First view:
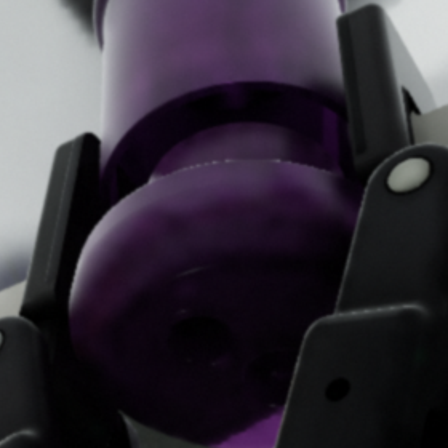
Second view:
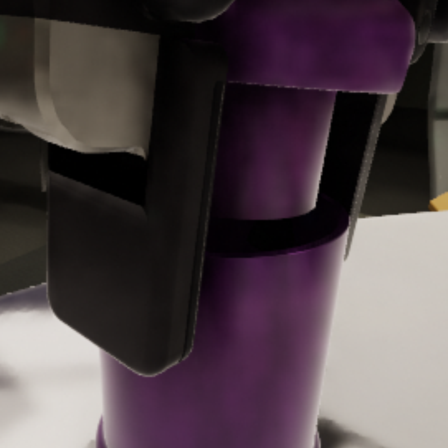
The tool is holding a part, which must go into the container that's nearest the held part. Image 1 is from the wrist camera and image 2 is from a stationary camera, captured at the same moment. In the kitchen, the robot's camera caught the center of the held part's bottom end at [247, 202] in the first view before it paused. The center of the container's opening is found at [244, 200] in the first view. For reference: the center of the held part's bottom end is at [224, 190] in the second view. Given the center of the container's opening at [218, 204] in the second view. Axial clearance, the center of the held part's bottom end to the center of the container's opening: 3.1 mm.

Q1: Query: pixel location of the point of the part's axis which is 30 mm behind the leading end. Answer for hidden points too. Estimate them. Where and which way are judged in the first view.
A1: [251, 363]
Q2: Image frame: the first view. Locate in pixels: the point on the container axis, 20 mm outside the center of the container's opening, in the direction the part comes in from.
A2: [257, 298]
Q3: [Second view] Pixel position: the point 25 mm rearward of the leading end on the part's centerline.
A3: [243, 22]
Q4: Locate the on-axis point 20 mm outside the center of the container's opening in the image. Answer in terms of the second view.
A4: [224, 80]
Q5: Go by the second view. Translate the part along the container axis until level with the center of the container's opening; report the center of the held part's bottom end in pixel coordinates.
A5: [223, 208]
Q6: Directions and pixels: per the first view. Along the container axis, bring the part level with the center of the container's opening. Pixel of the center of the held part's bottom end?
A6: [245, 188]
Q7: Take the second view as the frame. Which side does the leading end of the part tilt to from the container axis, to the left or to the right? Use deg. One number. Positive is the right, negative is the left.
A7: -3
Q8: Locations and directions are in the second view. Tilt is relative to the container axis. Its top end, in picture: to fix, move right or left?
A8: left
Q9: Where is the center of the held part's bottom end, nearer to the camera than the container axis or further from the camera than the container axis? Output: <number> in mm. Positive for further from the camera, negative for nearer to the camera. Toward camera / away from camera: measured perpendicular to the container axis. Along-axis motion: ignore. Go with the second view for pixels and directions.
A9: -2.1
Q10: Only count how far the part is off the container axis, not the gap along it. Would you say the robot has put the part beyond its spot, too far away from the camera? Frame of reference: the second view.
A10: No
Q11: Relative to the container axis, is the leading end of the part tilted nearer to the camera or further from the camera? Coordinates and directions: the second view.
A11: nearer
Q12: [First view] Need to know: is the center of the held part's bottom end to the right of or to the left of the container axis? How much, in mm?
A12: right, 0.3 mm
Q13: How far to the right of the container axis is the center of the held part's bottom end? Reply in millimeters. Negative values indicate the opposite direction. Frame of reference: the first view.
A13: +0.3
